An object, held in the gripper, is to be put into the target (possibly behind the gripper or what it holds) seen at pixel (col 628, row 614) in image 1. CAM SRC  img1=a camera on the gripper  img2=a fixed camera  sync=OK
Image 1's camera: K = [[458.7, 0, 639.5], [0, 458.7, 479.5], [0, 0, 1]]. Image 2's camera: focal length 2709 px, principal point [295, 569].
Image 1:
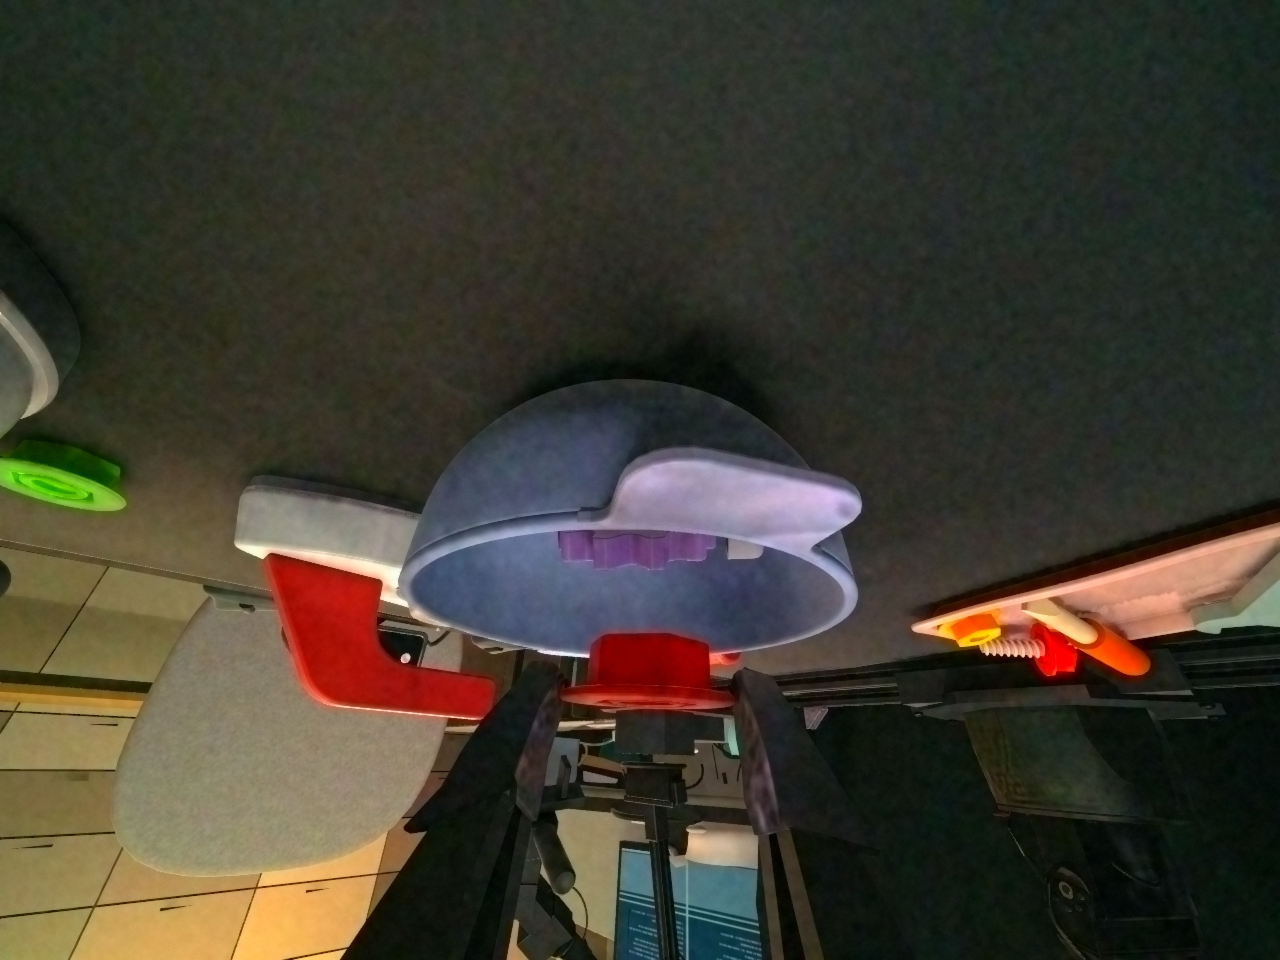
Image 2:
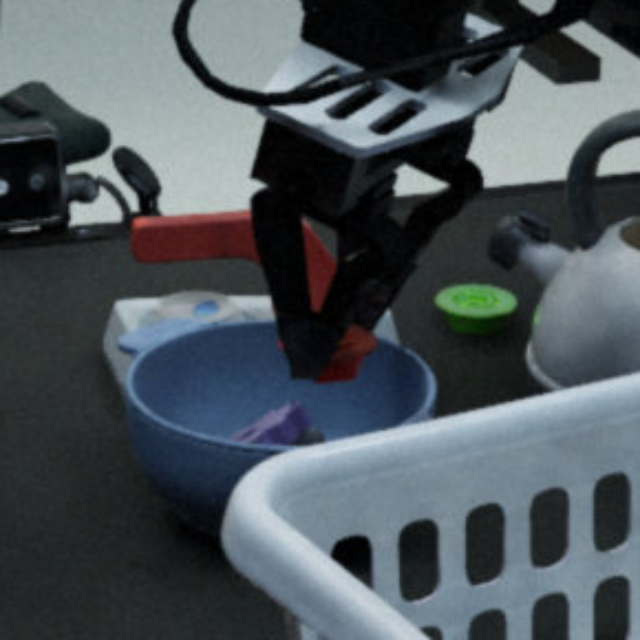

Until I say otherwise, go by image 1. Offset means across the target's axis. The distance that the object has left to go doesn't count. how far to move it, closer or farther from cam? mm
farther, 22.4 mm
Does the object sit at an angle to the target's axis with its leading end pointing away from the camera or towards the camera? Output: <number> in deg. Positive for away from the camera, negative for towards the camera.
-1
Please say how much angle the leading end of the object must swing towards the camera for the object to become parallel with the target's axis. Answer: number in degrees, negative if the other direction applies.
-1
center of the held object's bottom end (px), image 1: [648, 643]
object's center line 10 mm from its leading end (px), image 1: [647, 692]
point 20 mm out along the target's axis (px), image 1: [624, 693]
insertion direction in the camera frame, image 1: [0.03, -0.86, 0.51]
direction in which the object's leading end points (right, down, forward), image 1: [0.03, -0.87, 0.49]
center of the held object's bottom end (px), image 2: [327, 370]
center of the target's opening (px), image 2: [281, 381]
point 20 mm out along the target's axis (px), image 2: [282, 333]
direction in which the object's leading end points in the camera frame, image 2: [0.00, 0.89, 0.46]
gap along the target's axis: 12.0 mm
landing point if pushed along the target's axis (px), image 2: [326, 399]
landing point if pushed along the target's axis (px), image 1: [649, 591]
